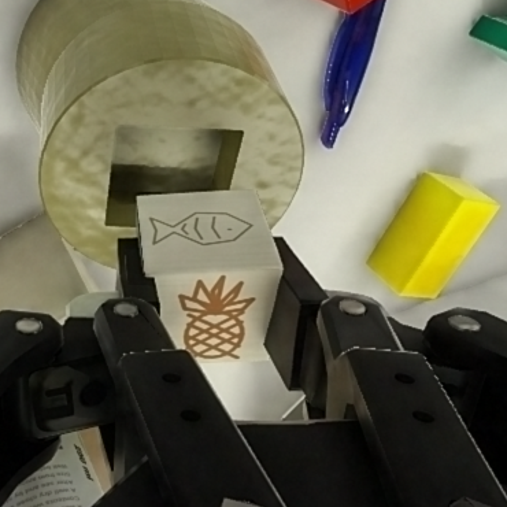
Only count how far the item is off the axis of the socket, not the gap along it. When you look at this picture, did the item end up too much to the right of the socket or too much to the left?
right
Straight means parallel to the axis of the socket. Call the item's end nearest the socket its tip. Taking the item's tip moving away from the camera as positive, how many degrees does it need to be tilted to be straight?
-3°
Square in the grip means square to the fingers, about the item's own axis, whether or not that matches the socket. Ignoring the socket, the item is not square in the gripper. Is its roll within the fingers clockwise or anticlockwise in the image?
Anticlockwise
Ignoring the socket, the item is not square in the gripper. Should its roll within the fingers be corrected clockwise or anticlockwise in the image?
Clockwise
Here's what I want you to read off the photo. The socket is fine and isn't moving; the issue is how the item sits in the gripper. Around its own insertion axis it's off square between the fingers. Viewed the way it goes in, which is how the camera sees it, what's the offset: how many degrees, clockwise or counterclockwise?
5 degrees counterclockwise
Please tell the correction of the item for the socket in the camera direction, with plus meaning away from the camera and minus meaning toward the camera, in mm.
-3.4 mm
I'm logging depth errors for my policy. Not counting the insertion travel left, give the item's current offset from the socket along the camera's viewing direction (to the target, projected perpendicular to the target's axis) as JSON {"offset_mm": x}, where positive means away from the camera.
{"offset_mm": 3.4}
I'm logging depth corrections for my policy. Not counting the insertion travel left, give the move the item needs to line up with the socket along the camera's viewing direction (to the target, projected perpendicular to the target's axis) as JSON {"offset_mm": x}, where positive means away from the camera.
{"offset_mm": -3.4}
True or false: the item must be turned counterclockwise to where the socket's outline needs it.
False
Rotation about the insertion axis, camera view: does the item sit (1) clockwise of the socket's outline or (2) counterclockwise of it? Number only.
2
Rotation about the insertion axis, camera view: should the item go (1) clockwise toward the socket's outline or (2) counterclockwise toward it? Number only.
1
